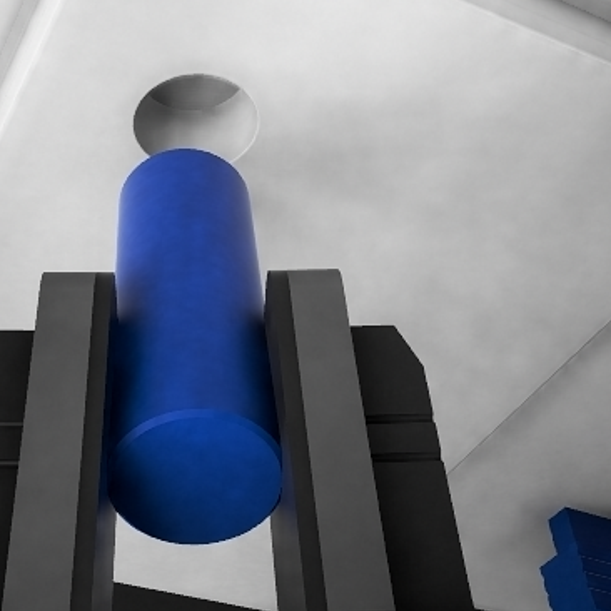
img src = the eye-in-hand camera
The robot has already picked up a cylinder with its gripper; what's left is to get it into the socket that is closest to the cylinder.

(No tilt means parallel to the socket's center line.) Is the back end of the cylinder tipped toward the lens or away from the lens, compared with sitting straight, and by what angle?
Toward the lens, 14°
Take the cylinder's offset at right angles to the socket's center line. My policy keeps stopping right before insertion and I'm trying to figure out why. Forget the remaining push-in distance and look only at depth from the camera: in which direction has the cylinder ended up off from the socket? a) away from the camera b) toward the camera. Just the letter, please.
b
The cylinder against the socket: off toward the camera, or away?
toward the camera
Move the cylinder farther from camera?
Yes
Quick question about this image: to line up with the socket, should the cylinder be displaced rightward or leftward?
It should be displaced rightward.
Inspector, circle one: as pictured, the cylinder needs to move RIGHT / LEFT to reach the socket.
Right
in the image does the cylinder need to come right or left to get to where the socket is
right
